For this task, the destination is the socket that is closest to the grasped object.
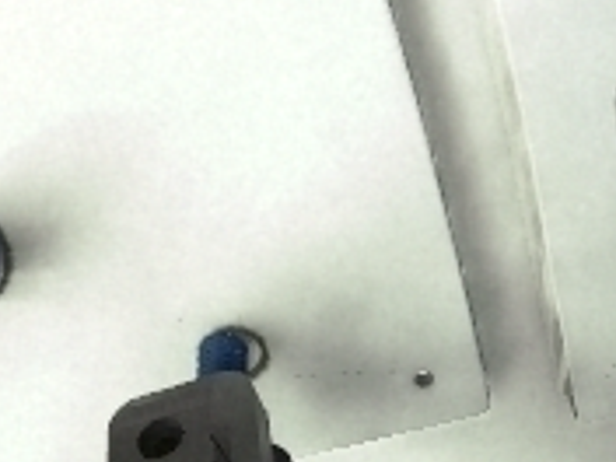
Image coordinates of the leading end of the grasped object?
(224, 346)

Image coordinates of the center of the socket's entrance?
(233, 356)

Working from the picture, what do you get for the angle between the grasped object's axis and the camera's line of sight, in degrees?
48 deg

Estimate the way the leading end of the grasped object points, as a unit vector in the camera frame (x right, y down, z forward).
[0.06, -0.77, 0.64]

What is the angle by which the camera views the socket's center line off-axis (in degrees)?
34 deg

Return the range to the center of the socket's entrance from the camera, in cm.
16.5 cm

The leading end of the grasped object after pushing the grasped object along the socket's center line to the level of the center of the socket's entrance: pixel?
(225, 339)

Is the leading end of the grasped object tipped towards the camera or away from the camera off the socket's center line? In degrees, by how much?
Unclear from this view: probably between 23 deg towards and 8 deg away. A closer look or another angle would help.

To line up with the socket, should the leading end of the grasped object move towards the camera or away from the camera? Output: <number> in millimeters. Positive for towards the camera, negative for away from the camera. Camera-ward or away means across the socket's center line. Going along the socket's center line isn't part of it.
-3.2

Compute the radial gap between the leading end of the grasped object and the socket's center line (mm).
3.6 mm
